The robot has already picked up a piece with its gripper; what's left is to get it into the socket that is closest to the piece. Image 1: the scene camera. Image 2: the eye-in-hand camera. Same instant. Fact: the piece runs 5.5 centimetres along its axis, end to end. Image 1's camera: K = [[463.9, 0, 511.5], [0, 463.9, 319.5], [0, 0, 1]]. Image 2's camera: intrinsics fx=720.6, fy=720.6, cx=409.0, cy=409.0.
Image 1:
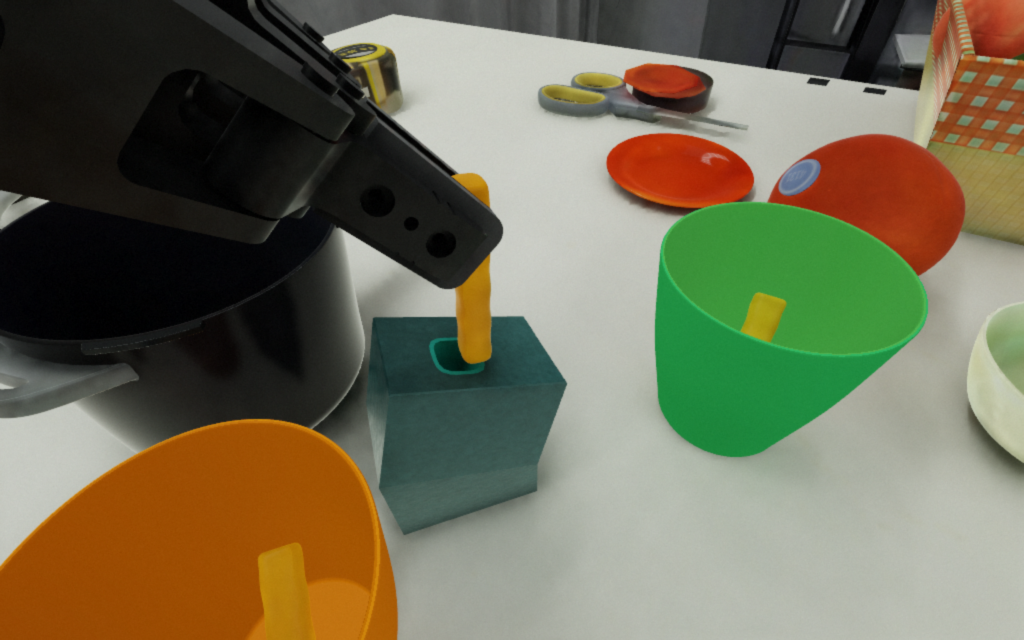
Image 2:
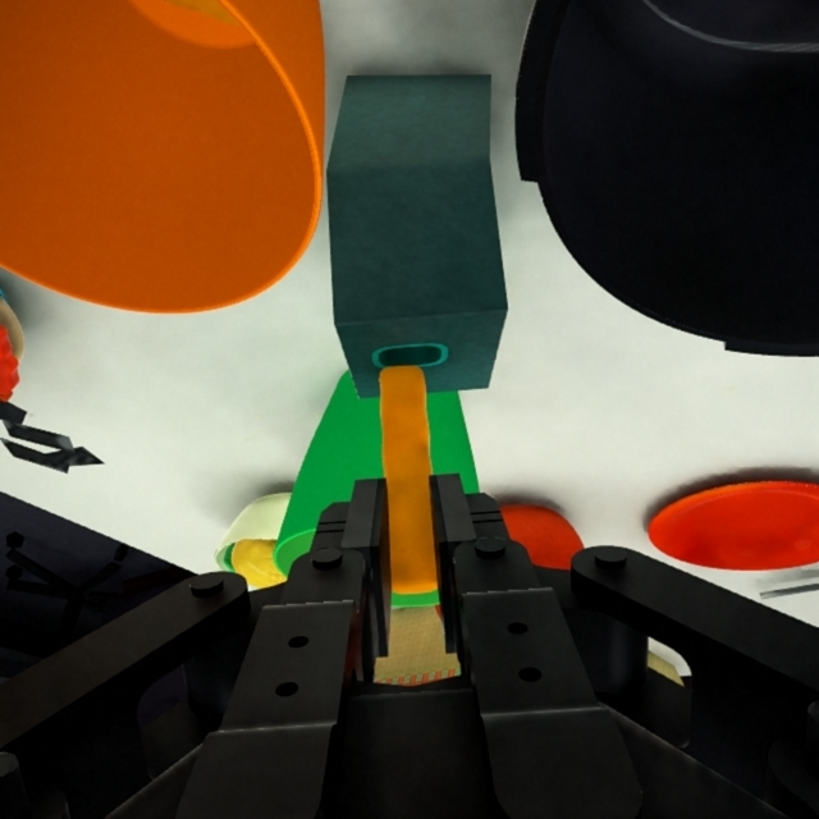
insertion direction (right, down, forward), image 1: [-0.22, 0.83, 0.51]
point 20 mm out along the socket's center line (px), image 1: [467, 300]
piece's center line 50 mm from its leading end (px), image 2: [413, 566]
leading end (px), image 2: [401, 373]
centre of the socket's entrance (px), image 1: [456, 355]
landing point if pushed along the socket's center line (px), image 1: [473, 359]
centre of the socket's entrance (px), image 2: [410, 356]
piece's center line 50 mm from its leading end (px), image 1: [468, 199]
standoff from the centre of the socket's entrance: 2.5 mm
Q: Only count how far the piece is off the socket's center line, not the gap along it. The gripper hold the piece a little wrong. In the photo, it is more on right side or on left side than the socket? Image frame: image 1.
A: Right side
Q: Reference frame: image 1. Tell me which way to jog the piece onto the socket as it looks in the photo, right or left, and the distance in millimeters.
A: Left, 5.4 millimeters
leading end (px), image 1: [474, 353]
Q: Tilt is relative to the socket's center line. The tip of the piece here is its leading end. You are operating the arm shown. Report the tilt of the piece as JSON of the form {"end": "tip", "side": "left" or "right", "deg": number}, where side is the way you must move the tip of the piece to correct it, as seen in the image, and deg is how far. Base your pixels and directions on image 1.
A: {"end": "tip", "side": "left", "deg": 11}
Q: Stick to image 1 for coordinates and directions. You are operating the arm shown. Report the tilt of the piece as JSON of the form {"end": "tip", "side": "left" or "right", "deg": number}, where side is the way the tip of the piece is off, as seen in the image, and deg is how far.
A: {"end": "tip", "side": "right", "deg": 11}
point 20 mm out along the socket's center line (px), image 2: [416, 434]
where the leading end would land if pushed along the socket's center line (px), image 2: [400, 363]
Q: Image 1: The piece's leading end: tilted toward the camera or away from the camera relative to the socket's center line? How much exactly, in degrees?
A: away, 5°
